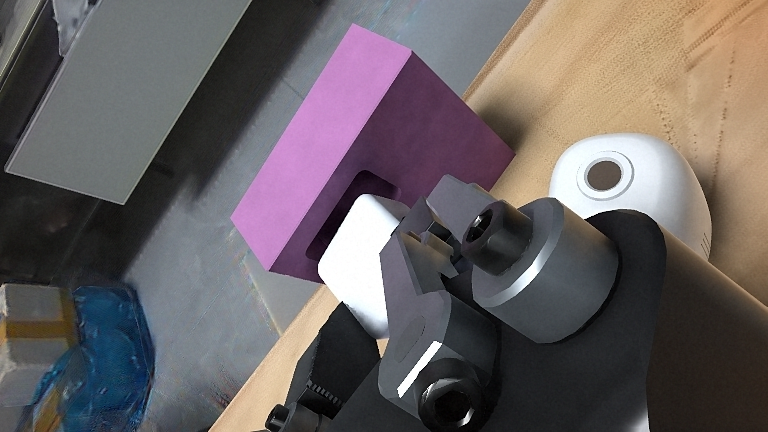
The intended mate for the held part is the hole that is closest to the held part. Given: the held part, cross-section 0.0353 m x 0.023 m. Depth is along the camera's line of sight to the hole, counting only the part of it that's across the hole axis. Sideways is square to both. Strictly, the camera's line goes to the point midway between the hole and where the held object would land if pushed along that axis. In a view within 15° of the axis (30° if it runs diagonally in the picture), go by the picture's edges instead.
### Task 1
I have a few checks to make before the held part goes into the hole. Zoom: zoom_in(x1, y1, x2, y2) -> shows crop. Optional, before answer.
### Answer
zoom_in(270, 140, 450, 320)
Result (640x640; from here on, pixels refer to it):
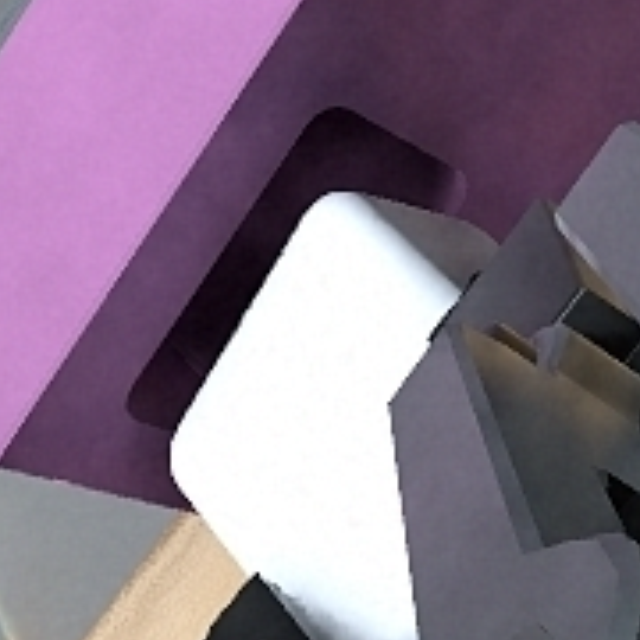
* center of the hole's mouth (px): (303, 293)
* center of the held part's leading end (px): (307, 329)
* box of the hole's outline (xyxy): [112, 95, 478, 463]
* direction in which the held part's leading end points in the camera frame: [-0.58, -0.56, 0.60]
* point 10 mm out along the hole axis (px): (356, 345)
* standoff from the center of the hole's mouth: 3.5 mm
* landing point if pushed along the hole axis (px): (289, 311)
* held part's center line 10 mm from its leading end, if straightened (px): (362, 384)
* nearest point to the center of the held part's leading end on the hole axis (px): (321, 311)
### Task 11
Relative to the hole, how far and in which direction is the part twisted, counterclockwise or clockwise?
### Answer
It's twisted 7.6° counterclockwise.
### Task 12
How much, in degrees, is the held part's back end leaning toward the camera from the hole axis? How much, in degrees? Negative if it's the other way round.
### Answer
-3.7
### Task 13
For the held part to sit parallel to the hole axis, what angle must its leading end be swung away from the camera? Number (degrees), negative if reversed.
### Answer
3.7
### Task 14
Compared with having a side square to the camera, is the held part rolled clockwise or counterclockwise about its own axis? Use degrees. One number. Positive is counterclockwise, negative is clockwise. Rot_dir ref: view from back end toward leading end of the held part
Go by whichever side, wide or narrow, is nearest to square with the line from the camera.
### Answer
25.1
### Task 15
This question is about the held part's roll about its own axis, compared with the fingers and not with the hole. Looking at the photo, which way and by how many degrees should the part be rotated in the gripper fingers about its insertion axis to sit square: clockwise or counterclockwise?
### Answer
clockwise, 6.8°
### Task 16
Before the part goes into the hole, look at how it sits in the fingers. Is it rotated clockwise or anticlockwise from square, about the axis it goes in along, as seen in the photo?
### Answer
It's rotated anticlockwise from square.
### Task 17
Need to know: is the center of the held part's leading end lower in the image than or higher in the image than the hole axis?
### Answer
lower
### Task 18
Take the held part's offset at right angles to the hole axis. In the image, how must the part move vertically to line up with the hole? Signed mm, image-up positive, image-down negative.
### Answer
+2.3 mm
